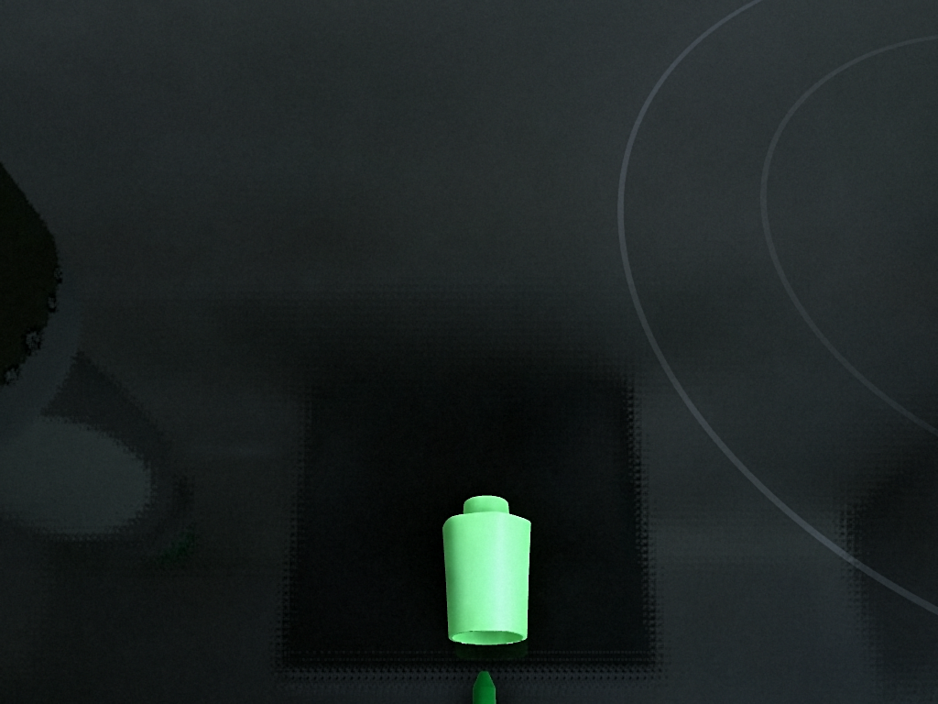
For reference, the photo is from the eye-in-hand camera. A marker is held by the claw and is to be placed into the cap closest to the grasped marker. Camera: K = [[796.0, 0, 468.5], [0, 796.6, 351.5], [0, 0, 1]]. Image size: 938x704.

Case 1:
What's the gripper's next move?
It's lined up and straight, so guide it straight in.
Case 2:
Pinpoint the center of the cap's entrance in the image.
(487, 637)
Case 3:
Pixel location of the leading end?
(484, 671)
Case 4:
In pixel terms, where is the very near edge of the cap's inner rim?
(487, 630)
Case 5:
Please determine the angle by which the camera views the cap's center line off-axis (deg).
80°
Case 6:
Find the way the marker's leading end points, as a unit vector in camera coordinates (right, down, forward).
[0.00, -0.86, 0.51]
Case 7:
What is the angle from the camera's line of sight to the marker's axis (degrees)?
81°
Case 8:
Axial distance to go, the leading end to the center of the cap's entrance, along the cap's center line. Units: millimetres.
6.6 mm
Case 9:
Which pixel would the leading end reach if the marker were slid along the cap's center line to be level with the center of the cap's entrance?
(483, 636)
